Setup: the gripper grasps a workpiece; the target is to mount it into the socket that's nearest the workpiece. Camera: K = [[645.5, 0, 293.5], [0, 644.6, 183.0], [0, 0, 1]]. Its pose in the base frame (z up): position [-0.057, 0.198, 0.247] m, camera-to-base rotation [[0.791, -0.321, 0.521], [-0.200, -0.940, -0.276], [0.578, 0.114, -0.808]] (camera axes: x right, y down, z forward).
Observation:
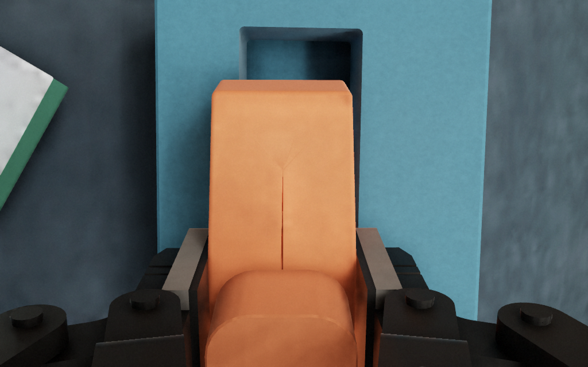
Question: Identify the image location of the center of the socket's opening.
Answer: (299, 150)
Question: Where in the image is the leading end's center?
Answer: (282, 202)
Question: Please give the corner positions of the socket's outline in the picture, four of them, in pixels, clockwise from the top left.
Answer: (239, 26), (363, 28), (357, 269), (238, 267)
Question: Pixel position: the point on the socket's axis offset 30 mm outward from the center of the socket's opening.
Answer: (301, 158)
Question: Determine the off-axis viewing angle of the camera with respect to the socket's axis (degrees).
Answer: 3.7
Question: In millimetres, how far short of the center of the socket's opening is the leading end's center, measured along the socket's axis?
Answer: Unclear when looking along the axis: probably 1 to 20 mm. A look from the side would settle it.
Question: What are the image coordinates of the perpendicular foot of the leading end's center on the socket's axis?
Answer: (300, 152)
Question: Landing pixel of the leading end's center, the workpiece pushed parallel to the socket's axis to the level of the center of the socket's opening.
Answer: (283, 197)
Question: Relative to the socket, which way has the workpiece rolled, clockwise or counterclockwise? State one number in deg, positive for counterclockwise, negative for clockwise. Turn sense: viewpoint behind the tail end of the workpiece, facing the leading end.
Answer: 0.7
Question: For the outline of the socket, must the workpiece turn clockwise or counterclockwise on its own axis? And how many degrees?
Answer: 0.7° clockwise
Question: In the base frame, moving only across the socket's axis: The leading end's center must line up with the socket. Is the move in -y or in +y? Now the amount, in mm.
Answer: 11.6 mm +y
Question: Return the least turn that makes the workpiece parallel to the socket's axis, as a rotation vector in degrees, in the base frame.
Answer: [-9, 2, -6]
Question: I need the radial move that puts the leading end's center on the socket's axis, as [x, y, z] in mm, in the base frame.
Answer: [6.9, 11.6, 2.3]
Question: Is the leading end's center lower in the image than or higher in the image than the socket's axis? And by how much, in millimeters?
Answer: 12.9 mm lower
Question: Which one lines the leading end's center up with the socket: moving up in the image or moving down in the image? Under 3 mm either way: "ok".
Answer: Up
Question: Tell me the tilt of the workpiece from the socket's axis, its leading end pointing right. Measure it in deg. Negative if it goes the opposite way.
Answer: 0.1
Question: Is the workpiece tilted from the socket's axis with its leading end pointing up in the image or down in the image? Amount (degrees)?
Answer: 10.7° up
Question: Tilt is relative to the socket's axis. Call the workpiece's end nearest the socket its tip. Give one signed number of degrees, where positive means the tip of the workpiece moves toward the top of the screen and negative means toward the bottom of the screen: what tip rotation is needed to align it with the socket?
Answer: -10.7
